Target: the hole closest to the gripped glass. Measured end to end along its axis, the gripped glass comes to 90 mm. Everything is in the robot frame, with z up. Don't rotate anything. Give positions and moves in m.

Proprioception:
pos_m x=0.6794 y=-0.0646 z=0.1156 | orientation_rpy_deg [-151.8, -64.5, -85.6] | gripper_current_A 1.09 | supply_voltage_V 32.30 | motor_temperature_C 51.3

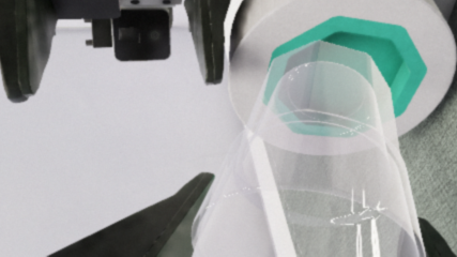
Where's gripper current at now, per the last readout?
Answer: 1.09 A
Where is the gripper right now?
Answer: x=0.6794 y=-0.0646 z=0.1156
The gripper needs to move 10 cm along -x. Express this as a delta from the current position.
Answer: x=-0.1000 y=0.0000 z=0.0000
